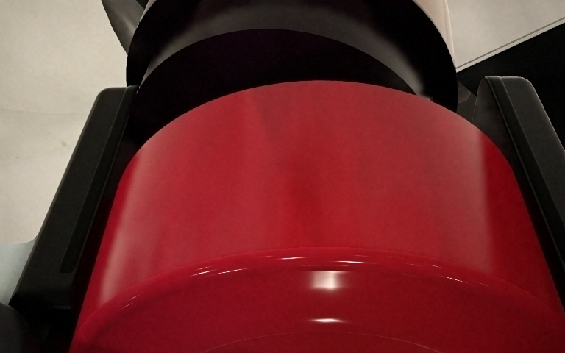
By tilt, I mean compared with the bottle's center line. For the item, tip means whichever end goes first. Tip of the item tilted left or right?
Left

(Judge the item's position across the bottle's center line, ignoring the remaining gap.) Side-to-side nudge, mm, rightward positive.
-6 mm

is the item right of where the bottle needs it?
yes

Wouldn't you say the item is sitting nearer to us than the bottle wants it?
No

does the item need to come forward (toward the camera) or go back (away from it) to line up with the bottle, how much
forward, 2 mm

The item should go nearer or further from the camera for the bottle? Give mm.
Nearer, 2 mm.
